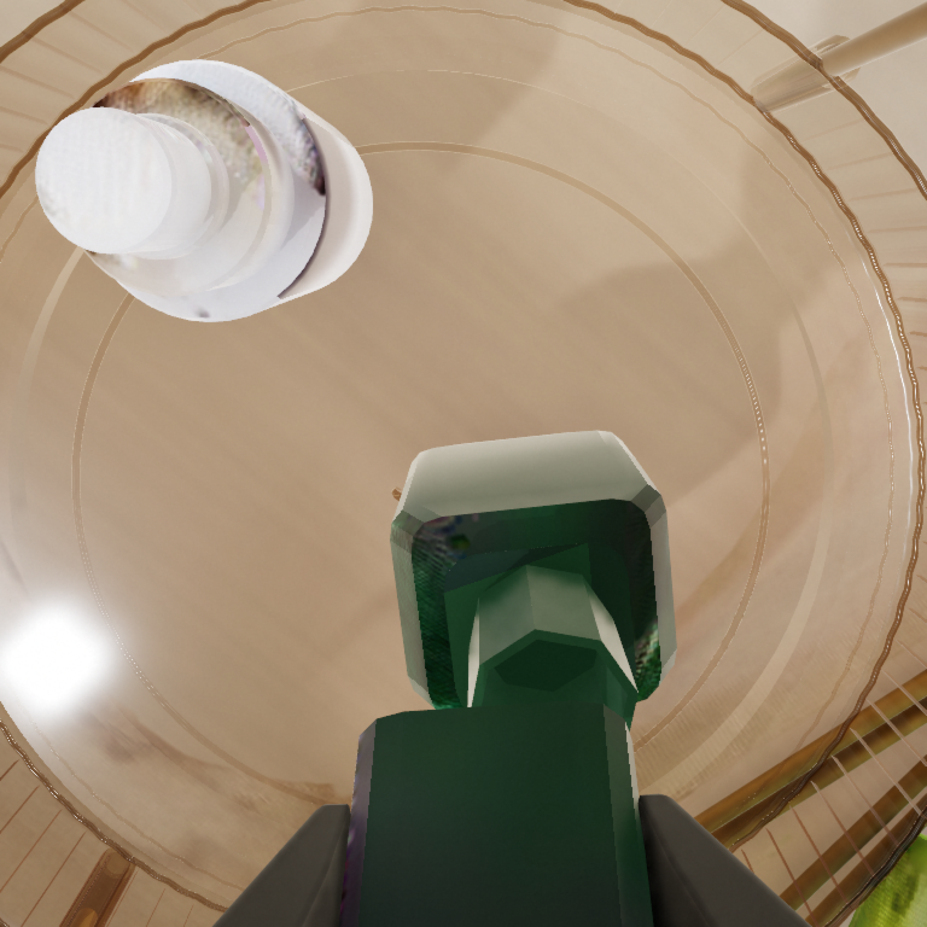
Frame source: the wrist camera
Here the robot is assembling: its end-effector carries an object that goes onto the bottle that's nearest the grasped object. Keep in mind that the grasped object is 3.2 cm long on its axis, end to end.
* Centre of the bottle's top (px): [552, 709]
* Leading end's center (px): [499, 808]
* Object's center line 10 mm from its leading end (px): [500, 877]
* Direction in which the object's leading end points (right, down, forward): [0.02, -0.44, 0.90]
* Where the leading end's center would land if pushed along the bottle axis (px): [495, 700]
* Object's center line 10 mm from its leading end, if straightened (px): [501, 857]

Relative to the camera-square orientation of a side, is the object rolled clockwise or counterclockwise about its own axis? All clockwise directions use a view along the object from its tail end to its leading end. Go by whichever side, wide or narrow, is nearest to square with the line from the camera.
Counterclockwise

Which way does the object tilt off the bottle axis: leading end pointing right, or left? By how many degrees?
2 degrees right

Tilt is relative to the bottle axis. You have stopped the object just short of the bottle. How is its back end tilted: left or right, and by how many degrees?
Left, 2°

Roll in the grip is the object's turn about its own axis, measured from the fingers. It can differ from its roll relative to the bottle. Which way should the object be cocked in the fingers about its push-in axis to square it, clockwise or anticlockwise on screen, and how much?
clockwise, 4°

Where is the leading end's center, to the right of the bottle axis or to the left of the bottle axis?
Left

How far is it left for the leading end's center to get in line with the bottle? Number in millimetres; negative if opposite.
-8

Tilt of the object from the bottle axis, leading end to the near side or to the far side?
Near side

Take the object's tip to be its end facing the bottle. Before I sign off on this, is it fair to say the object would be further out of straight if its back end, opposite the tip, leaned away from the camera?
Yes

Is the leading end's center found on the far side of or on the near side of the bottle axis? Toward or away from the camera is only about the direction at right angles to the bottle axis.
Near side

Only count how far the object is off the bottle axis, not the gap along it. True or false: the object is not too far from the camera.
True
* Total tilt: 14 degrees
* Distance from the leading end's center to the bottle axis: 8 mm
